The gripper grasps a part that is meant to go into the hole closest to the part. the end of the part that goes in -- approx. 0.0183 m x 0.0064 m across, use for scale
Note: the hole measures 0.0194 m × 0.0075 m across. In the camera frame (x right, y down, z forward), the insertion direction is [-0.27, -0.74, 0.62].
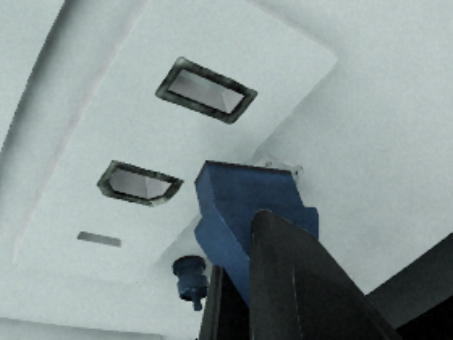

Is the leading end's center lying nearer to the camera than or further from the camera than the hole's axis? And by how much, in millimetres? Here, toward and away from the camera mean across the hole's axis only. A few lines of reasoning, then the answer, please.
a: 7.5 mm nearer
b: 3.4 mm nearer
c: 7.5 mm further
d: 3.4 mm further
Leading end at (243, 176), hole at (207, 94)
Gap along the axis ≈ 30.5 mm
Pushed straight in, it lands at (213, 81)
Its miss has a component of 10.8 px nearer to the camera
Scale that way ≈ 3.17 px/mm
Offset = 10.8 / 3.17 = 3.4 mm
Answer: b

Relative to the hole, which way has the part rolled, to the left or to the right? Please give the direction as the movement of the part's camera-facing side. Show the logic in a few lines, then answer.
Across its leading end, its midline runs from (199, 171) to (283, 180)
Matched to the hole, that would run from (204, 164) to (277, 186)
So it's rolled about 12° to the left
Answer: Left

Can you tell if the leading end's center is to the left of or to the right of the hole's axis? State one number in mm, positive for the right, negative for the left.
2.2

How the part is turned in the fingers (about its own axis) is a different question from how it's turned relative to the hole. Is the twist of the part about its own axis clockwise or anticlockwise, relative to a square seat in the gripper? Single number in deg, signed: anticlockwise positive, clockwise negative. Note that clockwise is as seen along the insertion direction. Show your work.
Across its leading end, its midline runs from (199, 171) to (283, 180)
Square in the fingers, that would run from (204, 165) to (278, 186)
So it's rolled about 12° anticlockwise
Answer: 12

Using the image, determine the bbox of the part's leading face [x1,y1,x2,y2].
[193, 160, 290, 190]

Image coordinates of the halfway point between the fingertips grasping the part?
(268, 239)

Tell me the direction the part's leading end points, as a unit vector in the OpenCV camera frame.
[-0.26, -0.76, 0.60]
